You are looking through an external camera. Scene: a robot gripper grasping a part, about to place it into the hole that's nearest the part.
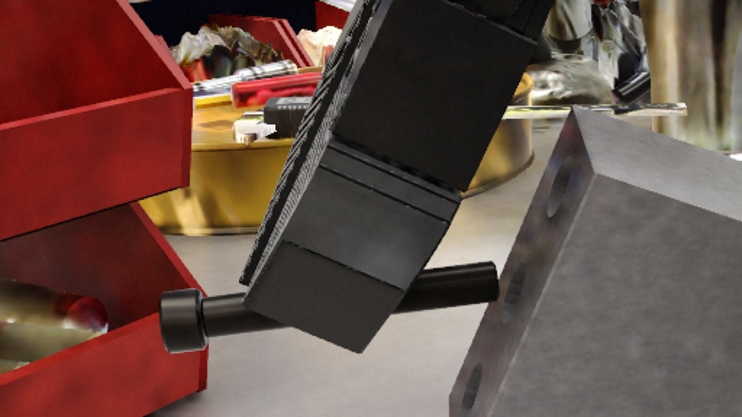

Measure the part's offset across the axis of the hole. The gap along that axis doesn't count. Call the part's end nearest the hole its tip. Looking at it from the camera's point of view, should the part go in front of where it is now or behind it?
front
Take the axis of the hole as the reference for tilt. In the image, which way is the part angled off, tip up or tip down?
Tip up
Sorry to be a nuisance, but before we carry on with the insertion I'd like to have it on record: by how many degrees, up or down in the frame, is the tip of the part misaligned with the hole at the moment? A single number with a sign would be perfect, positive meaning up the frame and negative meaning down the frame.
+25°
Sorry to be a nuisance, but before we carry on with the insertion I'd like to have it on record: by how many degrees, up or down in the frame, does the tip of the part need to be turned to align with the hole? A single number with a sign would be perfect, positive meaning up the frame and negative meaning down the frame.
-25°
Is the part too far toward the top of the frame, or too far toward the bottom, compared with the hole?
Too far toward the top
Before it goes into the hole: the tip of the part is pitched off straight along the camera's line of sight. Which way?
Toward the lens
